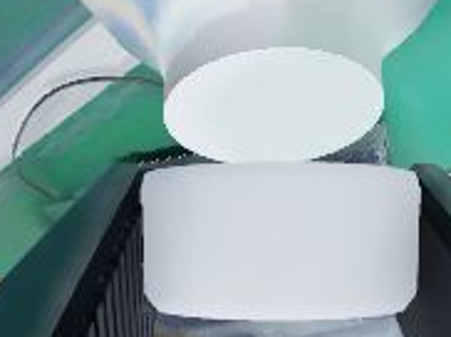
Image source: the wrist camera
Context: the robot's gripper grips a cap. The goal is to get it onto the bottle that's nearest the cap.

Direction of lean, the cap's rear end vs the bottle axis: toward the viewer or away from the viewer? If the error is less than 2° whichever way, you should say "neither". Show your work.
If it were straight, the cap would be seen about 63° from end-on
It's seen about 85° from end-on
Its rear end leans 85 - 63 = 22° away from the viewer, so its leading end points toward the viewer
Answer: Away

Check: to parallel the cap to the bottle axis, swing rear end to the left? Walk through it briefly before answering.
Leading end at [280, 176]
10 mm back along its center line: [280, 253]
If it were straight, that would be at [286, 247]
The difference has a component of 6.8 px to the left
At about 7.89 px/mm, that's 6.8 / 7.89 = 0.9 mm
Its rear end leans asin(0.9 / 10) = 5° that way, so its leading end points to the right
Answer: No

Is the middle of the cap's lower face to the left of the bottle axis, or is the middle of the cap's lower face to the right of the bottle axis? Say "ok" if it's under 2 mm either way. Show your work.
Leading end at [280, 176], bottle at [274, 113]
Gap along the axis ≈ 9.7 mm
Pushed straight on, it lands at [274, 112]
Its miss has a component of 0.3 px to the right
Scale that way ≈ 7.39 px/mm
Offset = 0.3 / 7.39 = 0.0 mm
Answer: ok
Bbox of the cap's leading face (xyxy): [141, 161, 417, 186]
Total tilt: 22°
